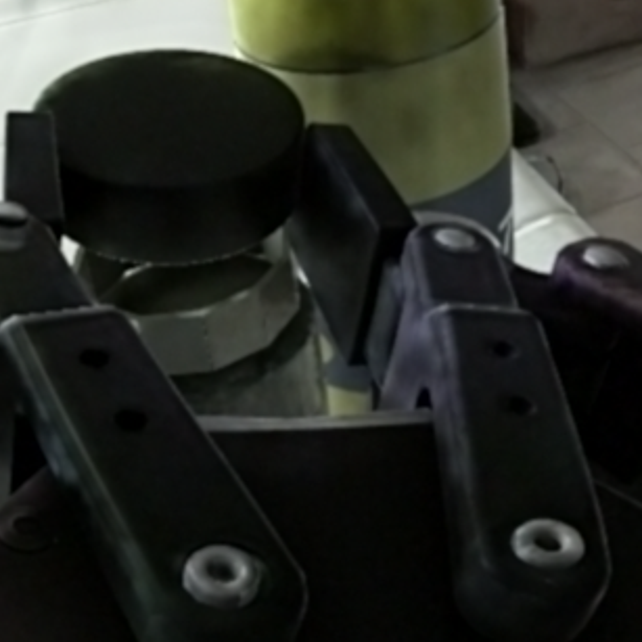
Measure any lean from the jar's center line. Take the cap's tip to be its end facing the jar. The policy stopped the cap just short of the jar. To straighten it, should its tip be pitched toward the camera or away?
Its tip should be pitched toward the camera.

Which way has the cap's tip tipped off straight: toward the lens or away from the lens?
Away from the lens, by 6.9°.

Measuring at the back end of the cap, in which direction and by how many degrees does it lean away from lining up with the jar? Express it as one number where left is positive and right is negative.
-8.8°

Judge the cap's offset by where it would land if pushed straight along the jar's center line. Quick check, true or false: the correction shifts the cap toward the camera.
True

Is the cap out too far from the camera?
Yes

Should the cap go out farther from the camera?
No
